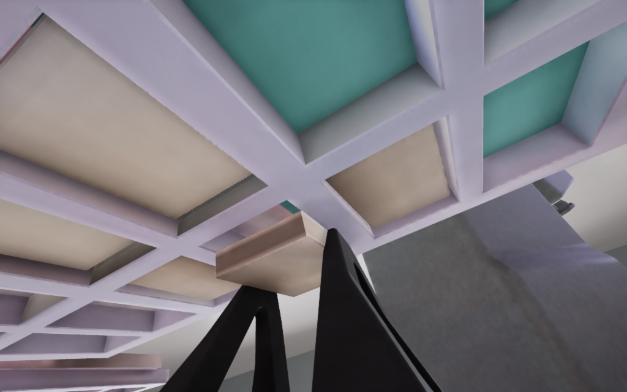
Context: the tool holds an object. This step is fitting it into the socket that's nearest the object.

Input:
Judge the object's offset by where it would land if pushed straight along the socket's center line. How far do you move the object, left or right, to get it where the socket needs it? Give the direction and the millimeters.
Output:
3.7 mm left
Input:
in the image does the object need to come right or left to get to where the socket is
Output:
left
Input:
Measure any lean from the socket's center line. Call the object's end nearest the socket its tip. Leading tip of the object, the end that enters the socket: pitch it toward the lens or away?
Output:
Away
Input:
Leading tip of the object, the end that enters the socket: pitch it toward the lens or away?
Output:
Away
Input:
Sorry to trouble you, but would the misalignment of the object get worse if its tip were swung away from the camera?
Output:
No
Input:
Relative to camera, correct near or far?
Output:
Far
